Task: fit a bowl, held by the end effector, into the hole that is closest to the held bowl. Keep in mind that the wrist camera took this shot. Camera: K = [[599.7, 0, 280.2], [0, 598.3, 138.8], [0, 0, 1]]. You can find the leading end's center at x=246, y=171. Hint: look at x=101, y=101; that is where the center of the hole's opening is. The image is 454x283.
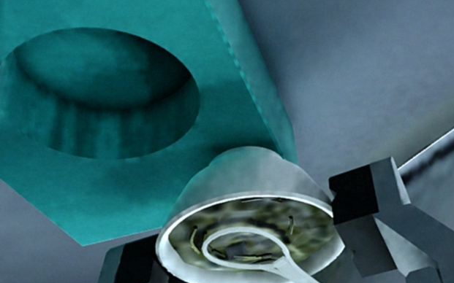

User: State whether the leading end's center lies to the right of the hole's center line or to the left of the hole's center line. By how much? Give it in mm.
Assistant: right, 33 mm
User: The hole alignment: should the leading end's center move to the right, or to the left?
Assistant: left
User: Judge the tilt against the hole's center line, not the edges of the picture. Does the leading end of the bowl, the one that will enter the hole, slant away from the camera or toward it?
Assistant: away
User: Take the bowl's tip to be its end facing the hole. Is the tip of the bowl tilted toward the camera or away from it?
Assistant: away
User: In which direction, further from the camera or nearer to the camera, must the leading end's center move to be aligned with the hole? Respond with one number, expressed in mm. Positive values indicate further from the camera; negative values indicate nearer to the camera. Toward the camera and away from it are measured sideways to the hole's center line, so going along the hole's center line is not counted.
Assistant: -20
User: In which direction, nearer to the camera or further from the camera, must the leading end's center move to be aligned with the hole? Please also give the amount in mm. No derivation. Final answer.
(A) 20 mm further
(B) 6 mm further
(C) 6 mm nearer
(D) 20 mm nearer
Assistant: D
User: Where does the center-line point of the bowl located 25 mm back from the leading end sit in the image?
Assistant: x=254, y=261
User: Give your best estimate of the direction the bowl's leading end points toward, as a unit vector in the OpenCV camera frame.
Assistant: [-0.11, -0.76, 0.64]
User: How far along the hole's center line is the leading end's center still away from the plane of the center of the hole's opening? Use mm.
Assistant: 4 mm
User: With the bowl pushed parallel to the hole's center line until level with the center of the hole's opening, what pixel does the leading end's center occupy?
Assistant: x=245, y=156
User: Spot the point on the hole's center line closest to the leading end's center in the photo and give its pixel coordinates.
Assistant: x=99, y=117
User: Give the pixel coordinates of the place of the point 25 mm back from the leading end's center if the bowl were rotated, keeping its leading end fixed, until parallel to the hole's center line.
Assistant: x=253, y=263
